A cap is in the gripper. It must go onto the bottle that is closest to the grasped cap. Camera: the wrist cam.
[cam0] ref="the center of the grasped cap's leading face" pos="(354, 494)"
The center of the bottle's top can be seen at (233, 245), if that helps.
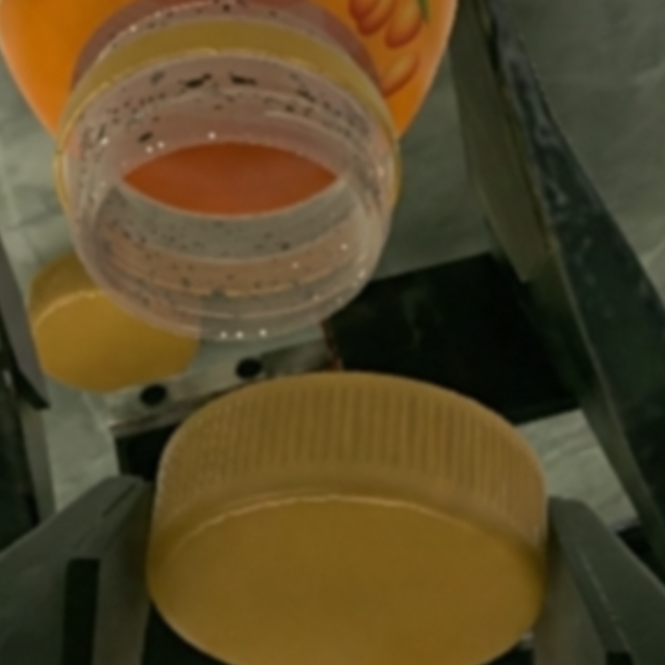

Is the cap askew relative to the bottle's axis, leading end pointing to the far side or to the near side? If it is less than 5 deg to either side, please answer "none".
none
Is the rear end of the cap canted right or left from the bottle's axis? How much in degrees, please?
8 deg left
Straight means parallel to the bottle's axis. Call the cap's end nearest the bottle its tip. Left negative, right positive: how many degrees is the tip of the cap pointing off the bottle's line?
8°
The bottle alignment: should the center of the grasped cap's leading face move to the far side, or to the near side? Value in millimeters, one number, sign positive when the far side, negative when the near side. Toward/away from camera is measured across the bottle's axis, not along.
-5.9
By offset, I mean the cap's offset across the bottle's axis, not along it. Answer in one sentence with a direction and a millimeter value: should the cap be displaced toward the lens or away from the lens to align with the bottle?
It should be displaced 5.9 mm toward the lens.
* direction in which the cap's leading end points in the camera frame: [0.00, -0.76, 0.65]
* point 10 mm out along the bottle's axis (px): (235, 311)
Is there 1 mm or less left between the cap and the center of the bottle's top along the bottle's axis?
no
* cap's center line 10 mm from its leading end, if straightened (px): (362, 577)
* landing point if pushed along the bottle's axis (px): (334, 275)
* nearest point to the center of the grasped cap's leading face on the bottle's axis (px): (240, 470)
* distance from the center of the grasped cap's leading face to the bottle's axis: 12.9 mm
